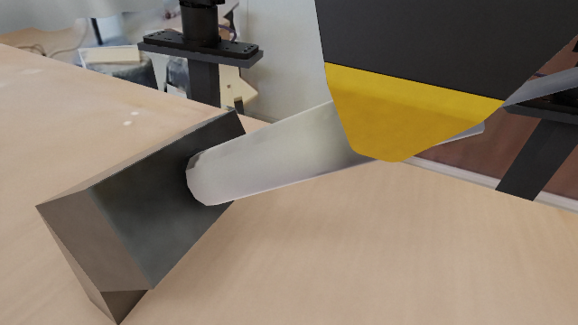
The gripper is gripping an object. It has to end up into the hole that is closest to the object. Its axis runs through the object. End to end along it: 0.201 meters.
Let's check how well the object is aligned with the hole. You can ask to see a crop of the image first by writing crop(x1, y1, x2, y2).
crop(120, 80, 350, 310)
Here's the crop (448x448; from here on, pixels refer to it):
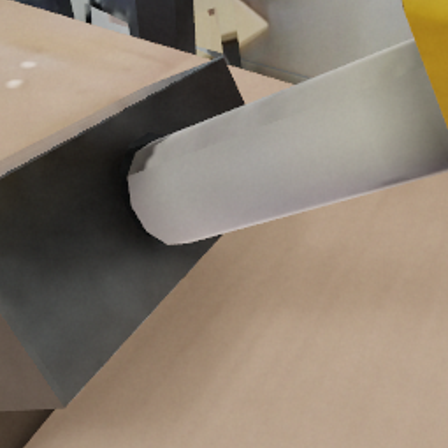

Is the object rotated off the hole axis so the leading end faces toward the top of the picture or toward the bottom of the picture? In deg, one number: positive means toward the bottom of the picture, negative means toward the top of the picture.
2.4

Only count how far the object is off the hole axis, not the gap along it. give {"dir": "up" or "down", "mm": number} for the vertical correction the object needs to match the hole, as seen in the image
{"dir": "up", "mm": 1.6}

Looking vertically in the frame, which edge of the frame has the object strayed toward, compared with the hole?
The bottom edge

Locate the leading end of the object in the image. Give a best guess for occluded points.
(169, 192)

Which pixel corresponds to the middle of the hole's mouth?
(165, 187)

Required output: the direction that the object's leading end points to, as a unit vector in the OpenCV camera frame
[-0.85, 0.26, 0.46]

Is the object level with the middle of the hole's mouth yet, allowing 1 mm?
Yes

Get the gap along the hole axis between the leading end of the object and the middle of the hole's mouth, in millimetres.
0.7 mm

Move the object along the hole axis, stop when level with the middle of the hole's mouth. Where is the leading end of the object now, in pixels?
(167, 193)

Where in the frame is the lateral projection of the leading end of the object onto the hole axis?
(167, 186)

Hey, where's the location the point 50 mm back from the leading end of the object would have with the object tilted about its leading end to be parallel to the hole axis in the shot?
(344, 145)

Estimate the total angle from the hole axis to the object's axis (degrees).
2.7°
